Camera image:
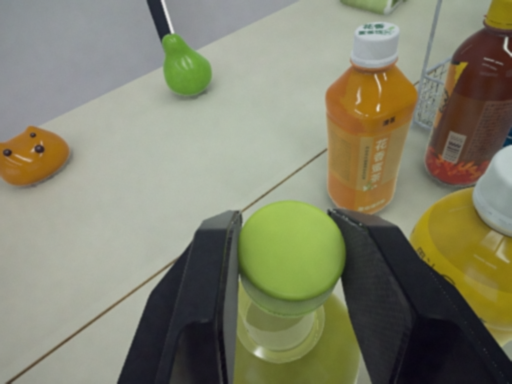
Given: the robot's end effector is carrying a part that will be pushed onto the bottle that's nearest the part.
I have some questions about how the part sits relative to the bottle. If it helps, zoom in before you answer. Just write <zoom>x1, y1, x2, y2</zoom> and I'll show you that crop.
<zoom>180, 170, 390, 380</zoom>
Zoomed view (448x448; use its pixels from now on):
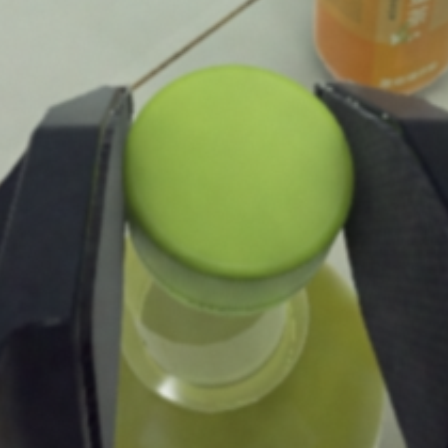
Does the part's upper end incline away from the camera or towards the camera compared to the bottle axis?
towards
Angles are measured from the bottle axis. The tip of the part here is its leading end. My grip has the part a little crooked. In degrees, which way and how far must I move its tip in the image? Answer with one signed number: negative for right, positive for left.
-6.6°
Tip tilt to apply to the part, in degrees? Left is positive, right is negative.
-6.6°
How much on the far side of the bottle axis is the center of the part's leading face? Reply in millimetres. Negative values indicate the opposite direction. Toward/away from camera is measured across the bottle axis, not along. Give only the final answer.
+4
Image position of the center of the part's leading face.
(228, 210)
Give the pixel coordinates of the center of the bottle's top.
(199, 261)
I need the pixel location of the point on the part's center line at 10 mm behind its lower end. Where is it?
(233, 184)
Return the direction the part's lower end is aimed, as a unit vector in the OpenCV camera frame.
[0.02, 0.55, 0.84]
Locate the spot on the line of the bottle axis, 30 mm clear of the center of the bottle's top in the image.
(167, 144)
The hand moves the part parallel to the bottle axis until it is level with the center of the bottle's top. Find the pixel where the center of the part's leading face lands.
(231, 229)
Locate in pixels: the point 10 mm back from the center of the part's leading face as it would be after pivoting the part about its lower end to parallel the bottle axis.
(221, 173)
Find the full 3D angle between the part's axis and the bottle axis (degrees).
13.0
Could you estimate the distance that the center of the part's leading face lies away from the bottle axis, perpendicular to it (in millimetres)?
7
